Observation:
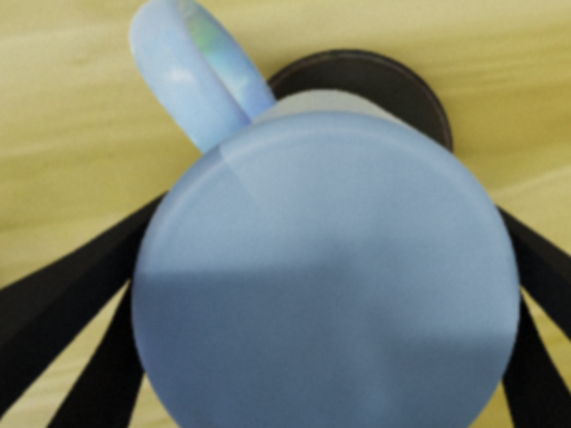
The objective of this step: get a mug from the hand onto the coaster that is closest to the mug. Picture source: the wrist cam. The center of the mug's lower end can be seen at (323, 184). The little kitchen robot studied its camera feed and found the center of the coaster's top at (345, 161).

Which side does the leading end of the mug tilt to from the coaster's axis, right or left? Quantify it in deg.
2° right

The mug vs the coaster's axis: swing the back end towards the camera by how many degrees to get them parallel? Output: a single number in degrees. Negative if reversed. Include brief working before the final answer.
If it were straight, the mug would be seen about 23° from end-on
It's seen about 16° from end-on
Its back end leans 23 - 16 = 7° towards the camera, so its leading end points away from the camera
=> -7
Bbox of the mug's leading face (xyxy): [229, 90, 417, 275]
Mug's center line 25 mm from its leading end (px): (324, 203)
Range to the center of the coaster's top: 20.1 cm

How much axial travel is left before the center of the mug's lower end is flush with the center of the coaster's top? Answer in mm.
Can't tell exactly at this size: probably 21 to 42 mm. A closer look would settle it.
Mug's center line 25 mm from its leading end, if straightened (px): (329, 211)
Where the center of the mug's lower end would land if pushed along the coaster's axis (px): (319, 163)
